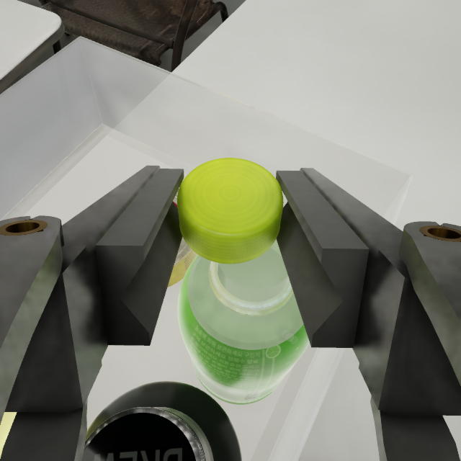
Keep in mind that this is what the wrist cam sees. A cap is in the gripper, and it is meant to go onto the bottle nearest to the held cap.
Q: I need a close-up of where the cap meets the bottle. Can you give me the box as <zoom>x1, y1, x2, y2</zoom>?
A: <zoom>140, 140, 390, 390</zoom>
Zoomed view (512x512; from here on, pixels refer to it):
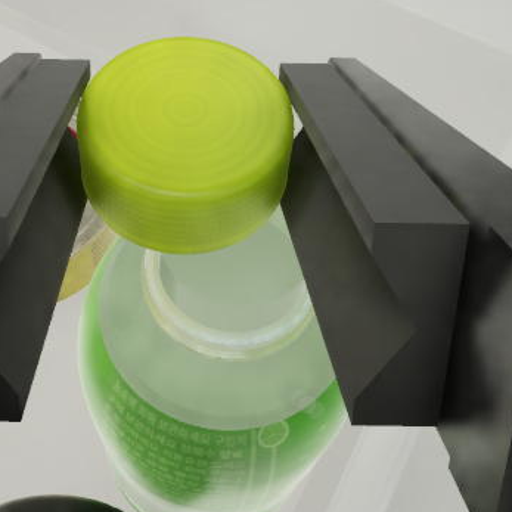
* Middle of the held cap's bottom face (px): (184, 165)
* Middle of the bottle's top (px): (238, 230)
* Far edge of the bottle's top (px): (243, 160)
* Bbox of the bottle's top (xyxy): [157, 162, 319, 305]
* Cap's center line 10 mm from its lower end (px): (185, 122)
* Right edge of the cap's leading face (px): (287, 174)
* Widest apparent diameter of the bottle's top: 162 px
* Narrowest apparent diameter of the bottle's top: 144 px
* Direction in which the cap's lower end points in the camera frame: [-0.01, 0.57, 0.82]
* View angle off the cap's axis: 37 degrees
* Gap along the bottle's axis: 10.9 mm
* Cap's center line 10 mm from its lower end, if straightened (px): (185, 128)
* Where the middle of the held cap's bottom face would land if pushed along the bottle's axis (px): (183, 201)
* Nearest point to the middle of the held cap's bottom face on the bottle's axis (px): (243, 196)

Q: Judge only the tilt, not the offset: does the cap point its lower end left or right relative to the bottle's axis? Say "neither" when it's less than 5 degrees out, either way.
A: neither

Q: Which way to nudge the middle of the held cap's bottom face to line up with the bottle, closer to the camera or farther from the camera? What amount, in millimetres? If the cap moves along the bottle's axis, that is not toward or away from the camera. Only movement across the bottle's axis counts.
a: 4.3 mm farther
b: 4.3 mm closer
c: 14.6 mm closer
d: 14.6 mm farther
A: b

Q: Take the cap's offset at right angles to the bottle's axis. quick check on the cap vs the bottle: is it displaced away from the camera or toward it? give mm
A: away from the camera, 4.3 mm

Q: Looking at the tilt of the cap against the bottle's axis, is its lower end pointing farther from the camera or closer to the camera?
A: Closer

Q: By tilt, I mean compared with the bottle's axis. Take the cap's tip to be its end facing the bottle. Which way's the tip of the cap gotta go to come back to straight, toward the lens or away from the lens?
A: Away
